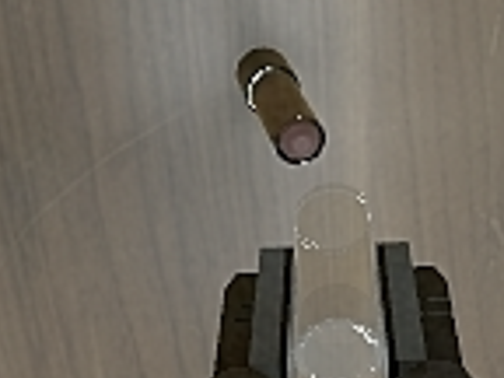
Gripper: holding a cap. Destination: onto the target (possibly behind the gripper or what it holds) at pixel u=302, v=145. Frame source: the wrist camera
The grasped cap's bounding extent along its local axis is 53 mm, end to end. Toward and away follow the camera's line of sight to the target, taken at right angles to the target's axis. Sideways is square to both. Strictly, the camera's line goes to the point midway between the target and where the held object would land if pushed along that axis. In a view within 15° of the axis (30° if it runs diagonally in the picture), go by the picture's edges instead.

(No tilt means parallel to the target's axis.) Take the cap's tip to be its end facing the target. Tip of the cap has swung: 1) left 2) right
2

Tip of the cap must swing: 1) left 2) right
1

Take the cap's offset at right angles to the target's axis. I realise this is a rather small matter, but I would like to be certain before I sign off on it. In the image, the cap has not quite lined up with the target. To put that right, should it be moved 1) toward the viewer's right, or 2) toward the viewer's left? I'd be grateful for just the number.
1

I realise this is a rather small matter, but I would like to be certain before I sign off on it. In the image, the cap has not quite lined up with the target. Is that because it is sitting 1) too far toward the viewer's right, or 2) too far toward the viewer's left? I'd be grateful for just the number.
2

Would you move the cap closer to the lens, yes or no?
No
